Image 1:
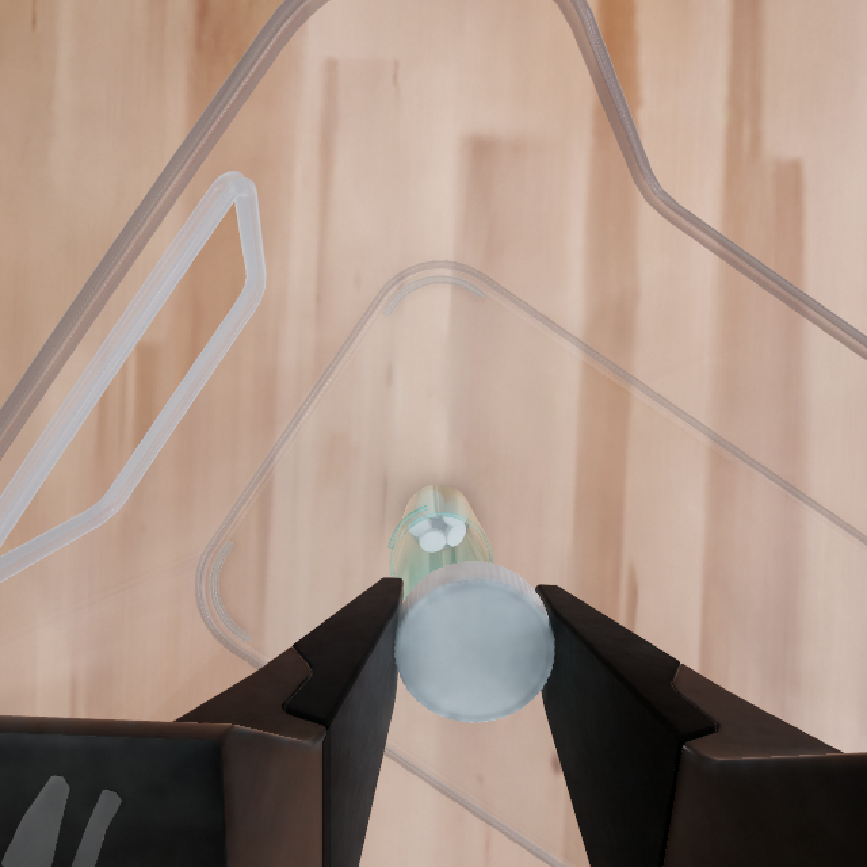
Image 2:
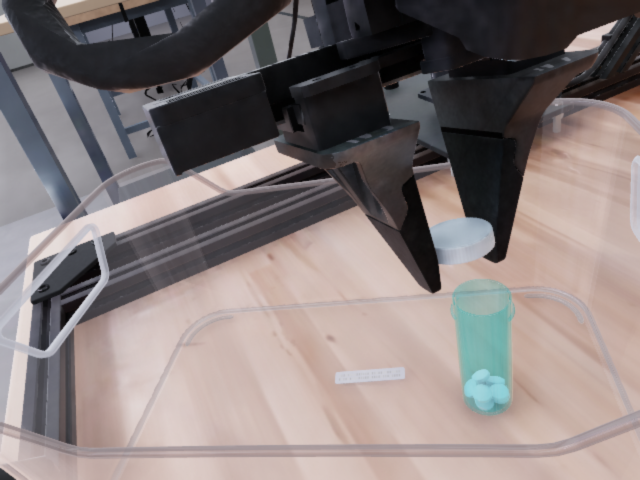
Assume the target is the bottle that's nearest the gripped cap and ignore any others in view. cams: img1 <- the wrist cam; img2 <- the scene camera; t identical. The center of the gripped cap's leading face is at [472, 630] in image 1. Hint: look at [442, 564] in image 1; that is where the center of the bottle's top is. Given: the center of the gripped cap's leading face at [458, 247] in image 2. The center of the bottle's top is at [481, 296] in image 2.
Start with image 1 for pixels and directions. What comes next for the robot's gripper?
Swing the gripped cap's tail end 2° right and 10° toward the camera, pivoting on its leading end. Shift the gripped cap 3.9 mm left and 6.1 mm toward the camera. Then guide it straight on.
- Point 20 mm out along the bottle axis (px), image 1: [444, 593]
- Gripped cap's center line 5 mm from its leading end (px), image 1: [474, 647]
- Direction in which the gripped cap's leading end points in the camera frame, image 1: [0.01, -0.20, 0.98]
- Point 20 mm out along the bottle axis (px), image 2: [479, 256]
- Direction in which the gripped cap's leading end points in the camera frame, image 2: [0.28, 0.88, 0.38]
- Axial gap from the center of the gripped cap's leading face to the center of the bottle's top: 23.5 mm
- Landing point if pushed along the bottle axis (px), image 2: [462, 294]
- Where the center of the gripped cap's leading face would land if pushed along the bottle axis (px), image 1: [464, 589]
